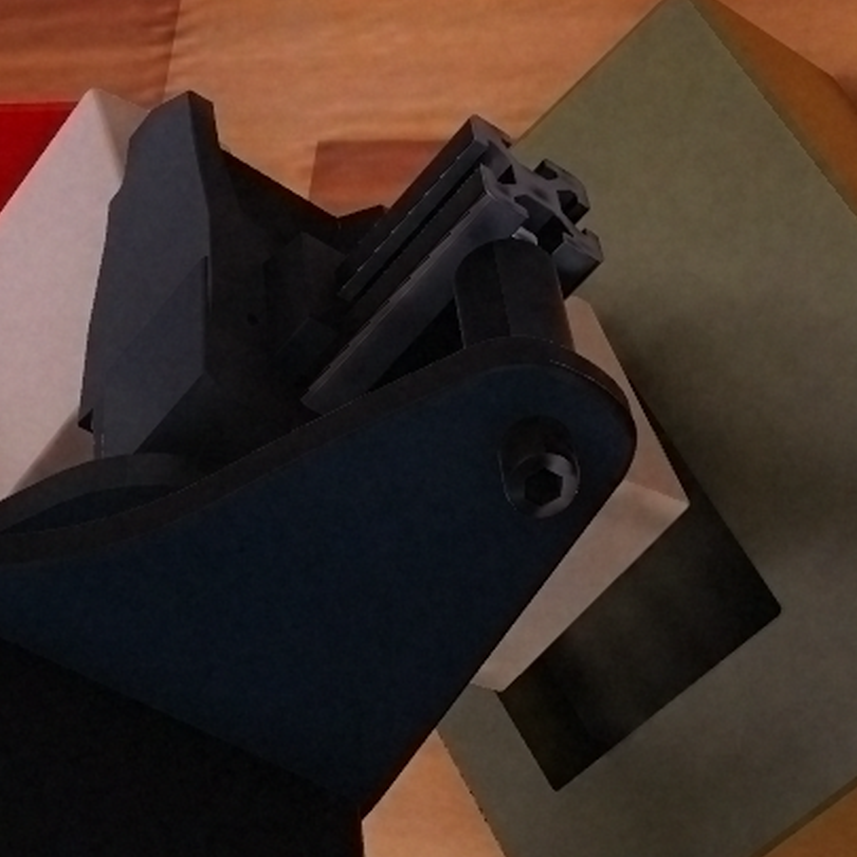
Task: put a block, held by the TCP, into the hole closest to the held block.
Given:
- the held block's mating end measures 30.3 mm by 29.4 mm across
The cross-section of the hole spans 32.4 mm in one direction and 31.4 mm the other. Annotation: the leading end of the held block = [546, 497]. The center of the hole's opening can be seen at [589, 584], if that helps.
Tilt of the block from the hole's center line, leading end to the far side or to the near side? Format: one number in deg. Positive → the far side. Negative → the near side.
-16
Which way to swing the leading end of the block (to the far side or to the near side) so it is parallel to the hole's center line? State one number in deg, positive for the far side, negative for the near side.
16
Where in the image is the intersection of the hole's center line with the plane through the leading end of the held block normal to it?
[538, 572]
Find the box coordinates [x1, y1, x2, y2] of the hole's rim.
[418, 375, 783, 796]
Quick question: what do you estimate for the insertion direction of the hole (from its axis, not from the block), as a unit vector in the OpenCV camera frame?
[0.63, 0.18, 0.76]
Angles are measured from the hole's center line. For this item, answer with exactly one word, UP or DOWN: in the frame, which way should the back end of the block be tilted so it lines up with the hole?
DOWN
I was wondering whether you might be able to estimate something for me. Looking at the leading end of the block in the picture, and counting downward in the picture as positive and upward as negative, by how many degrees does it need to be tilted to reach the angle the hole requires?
-3°
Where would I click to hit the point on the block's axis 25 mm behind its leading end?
[359, 433]
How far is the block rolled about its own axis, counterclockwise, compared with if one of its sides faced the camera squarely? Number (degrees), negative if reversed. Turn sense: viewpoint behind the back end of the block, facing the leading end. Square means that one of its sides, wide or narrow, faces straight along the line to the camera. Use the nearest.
-35
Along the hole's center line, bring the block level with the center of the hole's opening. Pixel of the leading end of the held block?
[597, 512]
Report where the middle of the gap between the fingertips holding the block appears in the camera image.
[132, 316]
